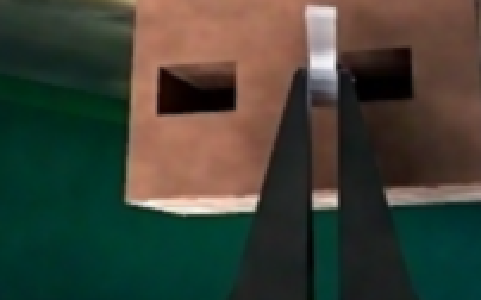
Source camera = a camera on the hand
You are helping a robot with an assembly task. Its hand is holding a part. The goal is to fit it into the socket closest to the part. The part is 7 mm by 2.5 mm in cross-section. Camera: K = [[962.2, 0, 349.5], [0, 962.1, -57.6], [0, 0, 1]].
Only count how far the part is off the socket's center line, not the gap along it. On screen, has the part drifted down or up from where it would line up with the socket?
Down
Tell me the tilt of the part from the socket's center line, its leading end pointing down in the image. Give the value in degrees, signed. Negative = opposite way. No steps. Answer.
5.4
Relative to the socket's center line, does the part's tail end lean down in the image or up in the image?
Up
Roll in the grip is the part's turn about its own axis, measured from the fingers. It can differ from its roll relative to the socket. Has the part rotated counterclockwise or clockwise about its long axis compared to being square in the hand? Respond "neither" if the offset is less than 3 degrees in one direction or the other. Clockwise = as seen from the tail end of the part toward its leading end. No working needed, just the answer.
Clockwise
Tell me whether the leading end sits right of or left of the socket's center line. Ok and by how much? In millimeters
Left, 4.9 mm
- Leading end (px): (324, 98)
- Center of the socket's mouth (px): (369, 75)
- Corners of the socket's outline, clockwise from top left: (326, 53), (410, 46), (413, 98), (327, 104)
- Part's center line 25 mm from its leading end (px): (320, 28)
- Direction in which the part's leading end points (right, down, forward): [-0.01, 0.43, 0.90]
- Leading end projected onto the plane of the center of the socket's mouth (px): (332, 104)
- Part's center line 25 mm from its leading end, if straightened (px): (264, 51)
